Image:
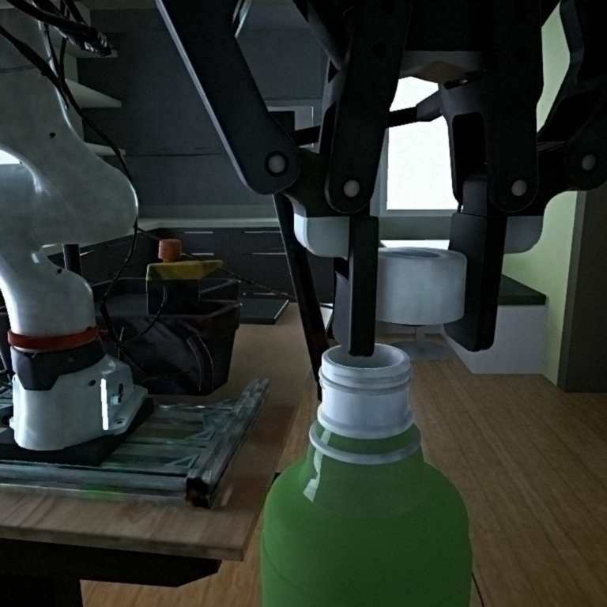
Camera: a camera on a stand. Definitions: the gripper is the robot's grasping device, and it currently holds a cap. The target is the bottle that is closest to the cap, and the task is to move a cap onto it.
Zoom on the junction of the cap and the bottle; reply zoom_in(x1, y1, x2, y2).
zoom_in(250, 180, 510, 440)
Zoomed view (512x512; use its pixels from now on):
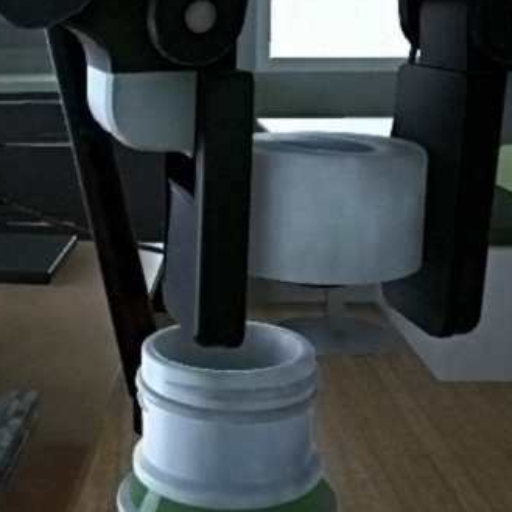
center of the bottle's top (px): (227, 344)
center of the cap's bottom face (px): (315, 257)
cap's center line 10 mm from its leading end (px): (318, 190)
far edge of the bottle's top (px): (231, 318)
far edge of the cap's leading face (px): (312, 234)
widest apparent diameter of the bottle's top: 172 px
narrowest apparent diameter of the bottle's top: 55 px
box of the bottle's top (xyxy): [142, 318, 314, 373]
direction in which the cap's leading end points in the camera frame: [0.00, 0.97, 0.23]
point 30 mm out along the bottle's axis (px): (230, 145)
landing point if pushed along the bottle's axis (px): (312, 342)
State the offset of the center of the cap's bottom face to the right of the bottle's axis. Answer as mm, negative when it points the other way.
12.6
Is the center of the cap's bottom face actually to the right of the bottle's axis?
yes
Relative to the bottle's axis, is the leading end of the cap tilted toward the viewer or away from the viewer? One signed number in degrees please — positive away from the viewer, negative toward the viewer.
1
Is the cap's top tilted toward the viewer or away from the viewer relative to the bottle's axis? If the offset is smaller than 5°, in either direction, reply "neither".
neither
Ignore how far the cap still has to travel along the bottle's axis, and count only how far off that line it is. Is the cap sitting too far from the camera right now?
Yes
